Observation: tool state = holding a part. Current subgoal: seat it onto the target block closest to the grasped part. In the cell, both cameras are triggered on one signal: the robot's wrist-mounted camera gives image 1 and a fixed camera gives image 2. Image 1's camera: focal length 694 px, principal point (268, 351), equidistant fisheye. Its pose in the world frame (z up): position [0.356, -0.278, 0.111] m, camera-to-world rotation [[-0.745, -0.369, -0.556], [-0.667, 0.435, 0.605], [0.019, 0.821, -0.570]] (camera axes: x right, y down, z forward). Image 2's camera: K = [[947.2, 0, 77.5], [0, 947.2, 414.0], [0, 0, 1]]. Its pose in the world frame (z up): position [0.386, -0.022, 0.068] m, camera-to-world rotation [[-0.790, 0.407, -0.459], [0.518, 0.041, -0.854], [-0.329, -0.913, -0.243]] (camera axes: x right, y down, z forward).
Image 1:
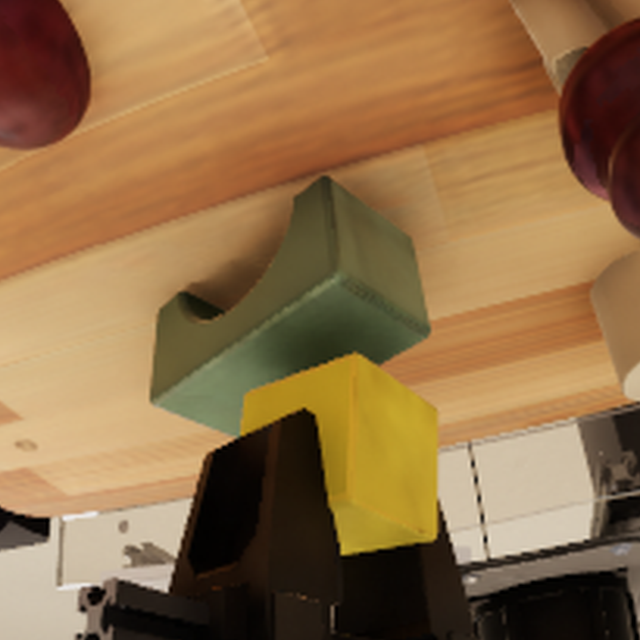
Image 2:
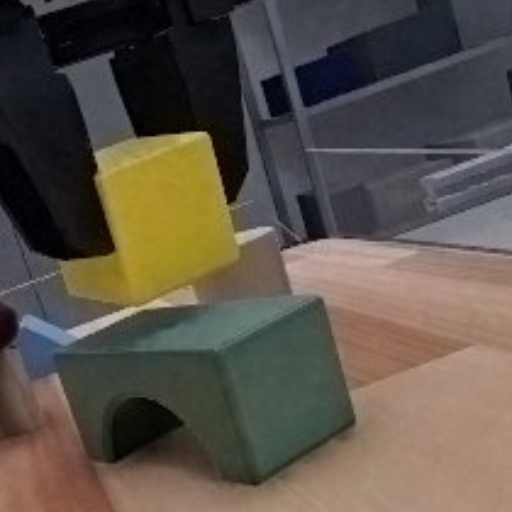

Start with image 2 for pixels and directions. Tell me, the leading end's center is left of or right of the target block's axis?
left
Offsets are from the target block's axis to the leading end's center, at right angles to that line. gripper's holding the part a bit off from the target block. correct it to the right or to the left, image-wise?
to the right
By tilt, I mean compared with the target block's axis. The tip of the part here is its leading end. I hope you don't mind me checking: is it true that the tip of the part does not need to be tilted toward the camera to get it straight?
No
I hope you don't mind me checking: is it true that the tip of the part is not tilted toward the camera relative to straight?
Yes
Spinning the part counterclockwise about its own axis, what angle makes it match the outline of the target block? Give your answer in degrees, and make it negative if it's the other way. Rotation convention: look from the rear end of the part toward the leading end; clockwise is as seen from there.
4.9
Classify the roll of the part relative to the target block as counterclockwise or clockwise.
clockwise
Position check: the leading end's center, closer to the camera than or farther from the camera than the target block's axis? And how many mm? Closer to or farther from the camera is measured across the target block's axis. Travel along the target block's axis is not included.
12.9 mm farther
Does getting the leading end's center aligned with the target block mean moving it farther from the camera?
no
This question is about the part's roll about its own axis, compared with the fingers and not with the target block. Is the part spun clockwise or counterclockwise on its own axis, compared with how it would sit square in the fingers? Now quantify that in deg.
2.2 deg clockwise
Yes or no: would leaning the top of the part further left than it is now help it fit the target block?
yes
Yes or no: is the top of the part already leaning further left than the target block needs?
no
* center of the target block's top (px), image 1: (281, 374)
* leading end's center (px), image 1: (342, 399)
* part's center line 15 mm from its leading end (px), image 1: (339, 467)
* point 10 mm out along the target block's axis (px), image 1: (283, 414)
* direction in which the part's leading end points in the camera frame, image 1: [0.09, -0.86, 0.50]
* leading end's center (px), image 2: (152, 279)
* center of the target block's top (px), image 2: (172, 324)
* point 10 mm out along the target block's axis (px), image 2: (158, 280)
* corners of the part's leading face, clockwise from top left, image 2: (68, 297), (167, 253), (243, 260), (135, 310)
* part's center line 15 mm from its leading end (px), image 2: (135, 215)
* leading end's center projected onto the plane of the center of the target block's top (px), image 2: (164, 315)
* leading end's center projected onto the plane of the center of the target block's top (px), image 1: (339, 363)
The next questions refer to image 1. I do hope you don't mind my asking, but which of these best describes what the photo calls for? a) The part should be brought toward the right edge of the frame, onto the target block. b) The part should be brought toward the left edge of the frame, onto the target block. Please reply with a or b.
b
